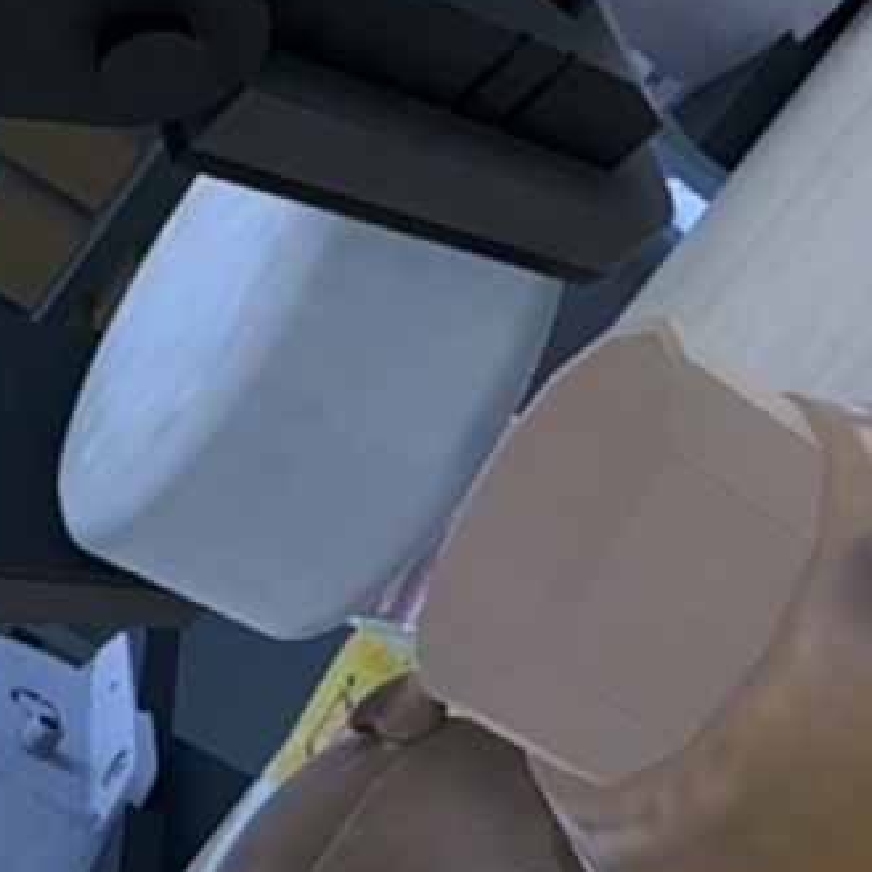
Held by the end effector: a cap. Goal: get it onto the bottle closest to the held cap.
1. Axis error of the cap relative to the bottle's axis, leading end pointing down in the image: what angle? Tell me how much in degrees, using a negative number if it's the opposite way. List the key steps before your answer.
Leading end at (406, 391)
10 mm back along its center line: (289, 326)
If it were straight, that would be at (290, 318)
The difference has a component of 7.6 px down in the image
At about 14.41 px/mm, that's 7.6 / 14.41 = 0.5 mm
Its rear end leans asin(0.5 / 10) = 3° that way, so its leading end points up in the image
Final answer: -3
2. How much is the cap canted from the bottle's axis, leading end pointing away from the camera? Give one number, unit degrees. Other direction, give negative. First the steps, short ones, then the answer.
If it were straight, the cap would be seen about 74° from end-on
It's seen about 69° from end-on
Its rear end leans 74 - 69 = 5° toward the camera, so its leading end points away from the camera
Final answer: 5
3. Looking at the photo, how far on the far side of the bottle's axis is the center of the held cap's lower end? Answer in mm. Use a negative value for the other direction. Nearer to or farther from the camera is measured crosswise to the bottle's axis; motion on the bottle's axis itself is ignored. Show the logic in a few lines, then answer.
Leading end at (406, 391), bottle at (542, 500)
Gap along the axis ≈ 13.8 mm
Pushed straight on, it lands at (557, 487)
Its miss has a component of 5.5 px toward the camera
Scale that way ≈ 4.93 px/mm
Offset = 5.5 / 4.93 = 1.1 mm
Final answer: -1.1
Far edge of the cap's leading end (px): (333, 347)
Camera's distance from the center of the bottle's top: 14.4 cm
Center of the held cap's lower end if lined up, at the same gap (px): (392, 406)
